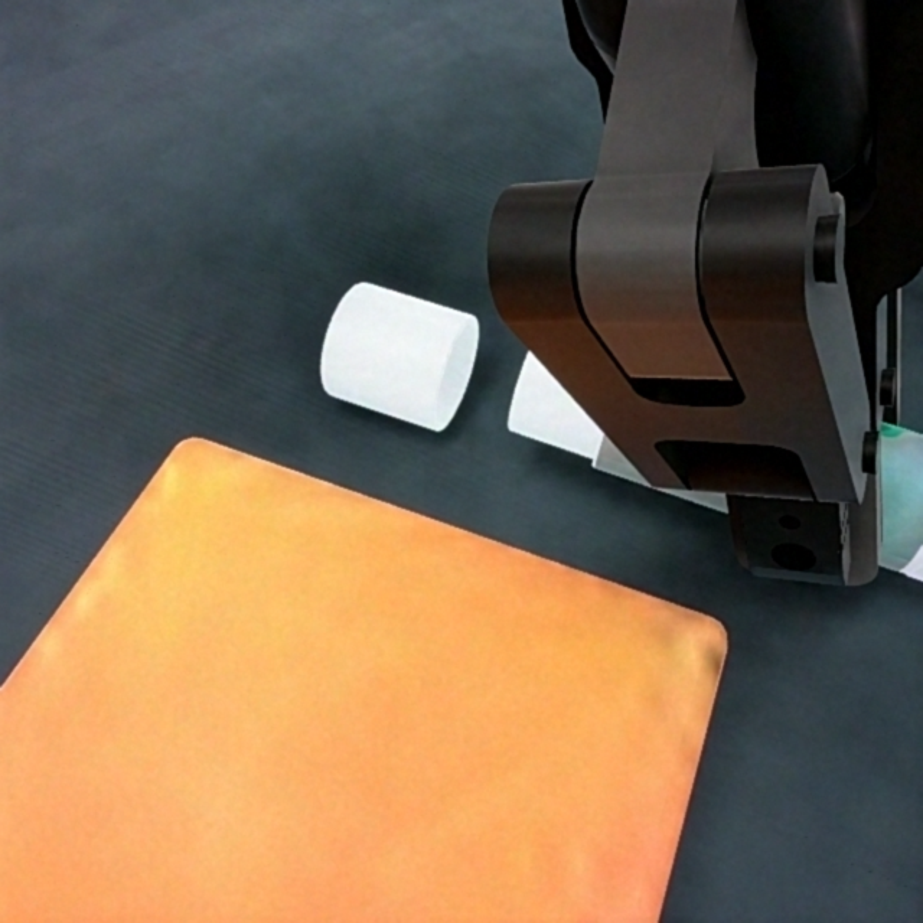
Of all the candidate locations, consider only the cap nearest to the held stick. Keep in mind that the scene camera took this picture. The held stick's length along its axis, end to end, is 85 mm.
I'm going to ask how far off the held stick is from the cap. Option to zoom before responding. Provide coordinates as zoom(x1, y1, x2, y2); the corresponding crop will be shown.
zoom(350, 210, 620, 480)
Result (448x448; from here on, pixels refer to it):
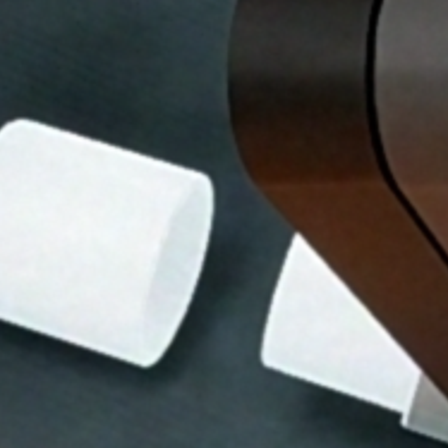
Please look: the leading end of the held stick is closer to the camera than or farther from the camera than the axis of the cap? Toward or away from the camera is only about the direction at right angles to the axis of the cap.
Closer
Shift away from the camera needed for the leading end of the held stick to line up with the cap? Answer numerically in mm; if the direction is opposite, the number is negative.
12
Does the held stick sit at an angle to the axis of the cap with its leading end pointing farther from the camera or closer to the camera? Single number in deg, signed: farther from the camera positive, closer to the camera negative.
-2
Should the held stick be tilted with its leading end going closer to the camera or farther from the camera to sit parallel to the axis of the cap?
Farther
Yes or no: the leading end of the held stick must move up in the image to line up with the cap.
No
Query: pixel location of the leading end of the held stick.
(293, 276)
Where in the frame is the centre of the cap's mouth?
(176, 271)
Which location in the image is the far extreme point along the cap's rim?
(195, 277)
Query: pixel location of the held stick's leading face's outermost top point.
(323, 187)
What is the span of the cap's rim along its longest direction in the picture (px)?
175 px
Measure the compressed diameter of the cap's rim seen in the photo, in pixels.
41 px
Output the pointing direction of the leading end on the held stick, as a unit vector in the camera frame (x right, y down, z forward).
[-0.93, -0.33, 0.17]
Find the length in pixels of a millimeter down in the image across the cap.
8.5
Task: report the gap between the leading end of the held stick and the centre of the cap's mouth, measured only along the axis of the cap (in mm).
15 mm
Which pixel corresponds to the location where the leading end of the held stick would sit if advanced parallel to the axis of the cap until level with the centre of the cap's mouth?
(161, 234)
